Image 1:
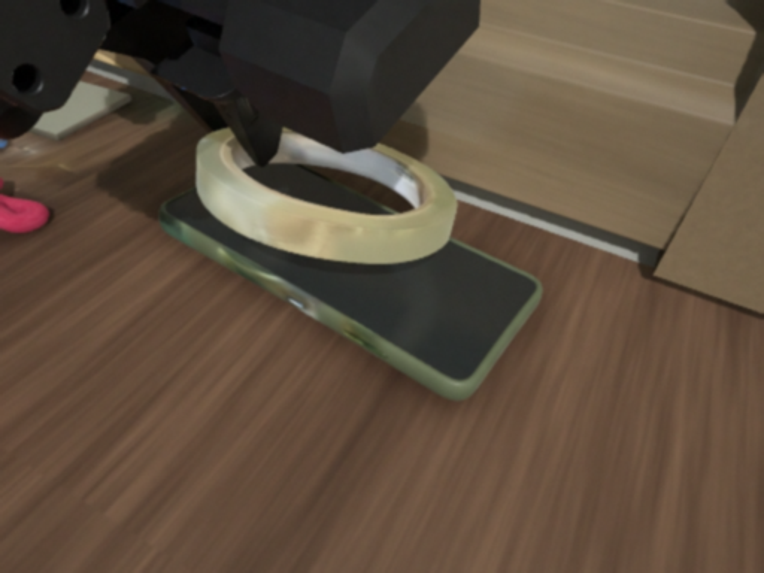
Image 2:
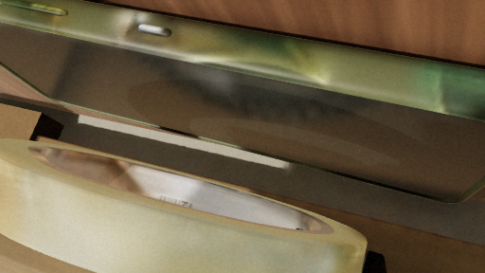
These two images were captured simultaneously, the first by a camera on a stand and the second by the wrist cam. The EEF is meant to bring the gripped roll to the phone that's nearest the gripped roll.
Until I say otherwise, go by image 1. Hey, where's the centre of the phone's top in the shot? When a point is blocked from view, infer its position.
[345, 242]
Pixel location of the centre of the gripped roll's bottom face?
[329, 202]
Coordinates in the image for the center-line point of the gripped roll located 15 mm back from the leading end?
[335, 167]
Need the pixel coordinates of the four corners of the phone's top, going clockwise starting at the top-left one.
[149, 207], [268, 147], [552, 279], [467, 393]
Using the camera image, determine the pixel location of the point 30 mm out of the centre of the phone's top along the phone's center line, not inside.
[348, 184]
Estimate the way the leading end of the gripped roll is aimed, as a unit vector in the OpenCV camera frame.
[-0.21, 0.83, 0.51]
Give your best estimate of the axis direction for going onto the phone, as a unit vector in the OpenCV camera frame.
[-0.08, 0.74, 0.67]
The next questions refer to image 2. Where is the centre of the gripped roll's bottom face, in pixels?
[183, 182]
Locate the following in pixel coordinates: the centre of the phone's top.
[206, 112]
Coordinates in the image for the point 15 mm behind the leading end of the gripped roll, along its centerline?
[169, 235]
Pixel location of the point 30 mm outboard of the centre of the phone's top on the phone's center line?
[173, 206]
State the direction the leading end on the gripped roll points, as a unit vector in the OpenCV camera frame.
[0.25, -0.97, 0.04]
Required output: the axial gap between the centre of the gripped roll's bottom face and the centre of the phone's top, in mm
24 mm
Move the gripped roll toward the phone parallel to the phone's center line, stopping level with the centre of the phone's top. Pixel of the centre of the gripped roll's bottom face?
[210, 105]
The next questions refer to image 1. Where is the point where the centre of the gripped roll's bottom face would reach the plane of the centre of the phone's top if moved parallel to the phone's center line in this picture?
[327, 247]
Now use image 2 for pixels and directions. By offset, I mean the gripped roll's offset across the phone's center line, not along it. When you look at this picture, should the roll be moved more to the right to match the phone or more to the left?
left
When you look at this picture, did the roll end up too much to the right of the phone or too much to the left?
right
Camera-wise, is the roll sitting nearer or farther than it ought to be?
nearer
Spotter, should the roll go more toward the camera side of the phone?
No
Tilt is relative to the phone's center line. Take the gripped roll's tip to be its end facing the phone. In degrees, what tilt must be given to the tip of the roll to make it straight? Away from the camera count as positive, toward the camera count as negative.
+12°
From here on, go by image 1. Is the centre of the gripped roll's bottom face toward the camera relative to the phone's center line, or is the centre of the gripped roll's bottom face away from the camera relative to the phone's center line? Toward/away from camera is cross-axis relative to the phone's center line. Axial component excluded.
Toward
